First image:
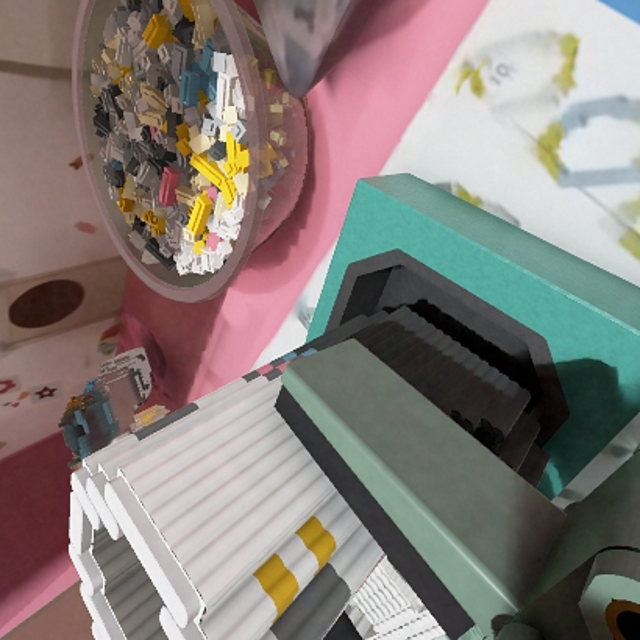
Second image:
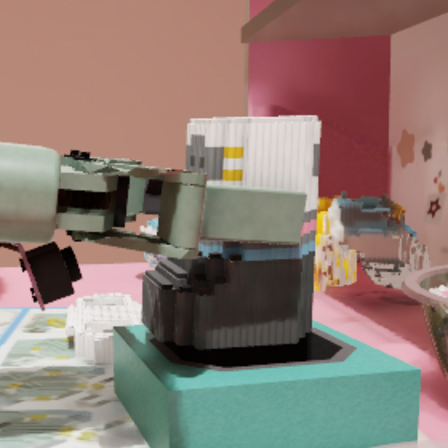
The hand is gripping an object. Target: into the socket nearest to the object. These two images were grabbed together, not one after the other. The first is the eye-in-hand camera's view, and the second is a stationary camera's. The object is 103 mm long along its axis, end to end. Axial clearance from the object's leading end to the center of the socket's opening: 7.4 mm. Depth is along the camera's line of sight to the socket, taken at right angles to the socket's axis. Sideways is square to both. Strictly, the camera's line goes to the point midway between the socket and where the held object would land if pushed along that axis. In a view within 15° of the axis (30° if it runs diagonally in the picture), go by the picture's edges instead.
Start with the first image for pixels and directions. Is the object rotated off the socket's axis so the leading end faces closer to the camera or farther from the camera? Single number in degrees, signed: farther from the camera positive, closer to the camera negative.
+3
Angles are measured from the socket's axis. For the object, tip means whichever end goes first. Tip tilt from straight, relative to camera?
3° away from the camera.
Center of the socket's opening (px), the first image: [422, 367]
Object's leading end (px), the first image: [424, 410]
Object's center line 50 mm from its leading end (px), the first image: [342, 492]
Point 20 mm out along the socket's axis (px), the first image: [395, 392]
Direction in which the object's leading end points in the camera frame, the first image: [0.62, -0.18, 0.77]
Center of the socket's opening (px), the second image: [248, 343]
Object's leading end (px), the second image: [223, 326]
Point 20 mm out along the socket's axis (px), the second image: [248, 304]
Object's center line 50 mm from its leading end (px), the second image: [226, 229]
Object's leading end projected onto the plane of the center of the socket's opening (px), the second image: [223, 340]
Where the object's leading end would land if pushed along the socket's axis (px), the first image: [432, 400]
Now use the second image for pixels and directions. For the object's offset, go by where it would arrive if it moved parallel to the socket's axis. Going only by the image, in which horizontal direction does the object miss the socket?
Leftward
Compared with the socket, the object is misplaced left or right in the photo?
Left
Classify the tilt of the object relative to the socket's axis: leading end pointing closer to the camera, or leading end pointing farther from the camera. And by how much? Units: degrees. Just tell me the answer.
Farther, 3 deg
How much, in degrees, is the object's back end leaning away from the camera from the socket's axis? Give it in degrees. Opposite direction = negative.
-3
